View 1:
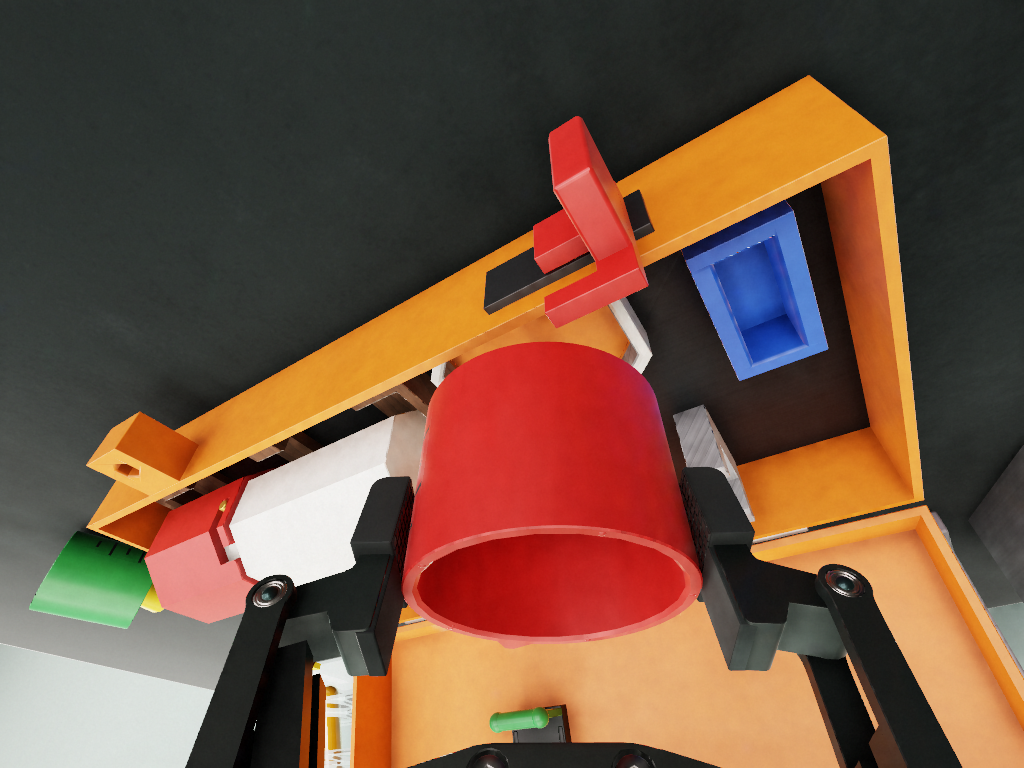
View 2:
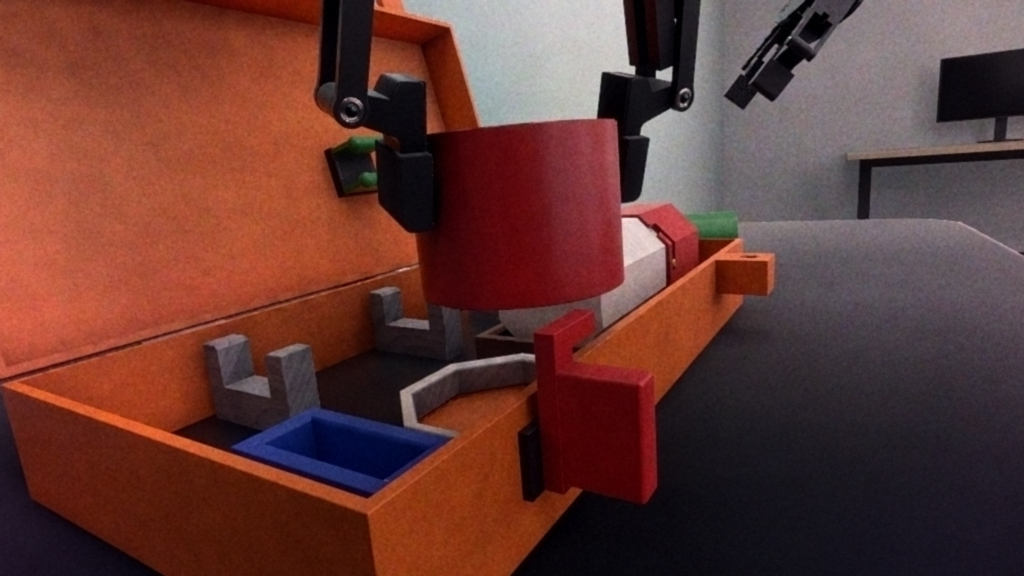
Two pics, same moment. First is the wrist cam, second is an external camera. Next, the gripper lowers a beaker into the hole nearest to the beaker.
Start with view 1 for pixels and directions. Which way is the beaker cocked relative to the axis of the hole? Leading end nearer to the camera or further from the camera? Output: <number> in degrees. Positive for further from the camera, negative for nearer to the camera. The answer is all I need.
0
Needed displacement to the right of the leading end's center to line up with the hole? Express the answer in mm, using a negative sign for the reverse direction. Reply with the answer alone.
0
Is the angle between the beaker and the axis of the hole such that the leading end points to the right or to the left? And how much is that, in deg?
1 deg left
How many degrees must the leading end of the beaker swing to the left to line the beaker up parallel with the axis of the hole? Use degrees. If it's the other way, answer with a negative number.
-1
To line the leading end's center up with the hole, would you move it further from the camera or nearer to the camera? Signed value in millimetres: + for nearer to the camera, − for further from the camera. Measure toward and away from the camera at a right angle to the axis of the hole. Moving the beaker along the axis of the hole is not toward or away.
-17
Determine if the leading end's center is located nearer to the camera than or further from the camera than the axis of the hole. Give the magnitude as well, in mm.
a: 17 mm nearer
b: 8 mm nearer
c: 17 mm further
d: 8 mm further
a
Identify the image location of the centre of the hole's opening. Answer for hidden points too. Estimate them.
(538, 368)
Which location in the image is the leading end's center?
(541, 425)
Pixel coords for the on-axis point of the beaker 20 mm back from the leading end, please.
(545, 496)
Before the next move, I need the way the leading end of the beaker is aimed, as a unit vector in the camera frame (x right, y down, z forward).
[0.00, -0.73, 0.69]
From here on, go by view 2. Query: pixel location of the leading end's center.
(523, 285)
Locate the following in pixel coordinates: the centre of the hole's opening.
(506, 389)
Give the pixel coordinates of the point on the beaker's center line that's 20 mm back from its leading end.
(517, 214)
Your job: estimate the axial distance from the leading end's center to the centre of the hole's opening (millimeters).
37
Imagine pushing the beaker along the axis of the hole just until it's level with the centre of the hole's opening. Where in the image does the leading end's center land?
(532, 406)
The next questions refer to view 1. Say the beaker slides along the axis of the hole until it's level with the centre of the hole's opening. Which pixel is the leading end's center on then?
(538, 329)
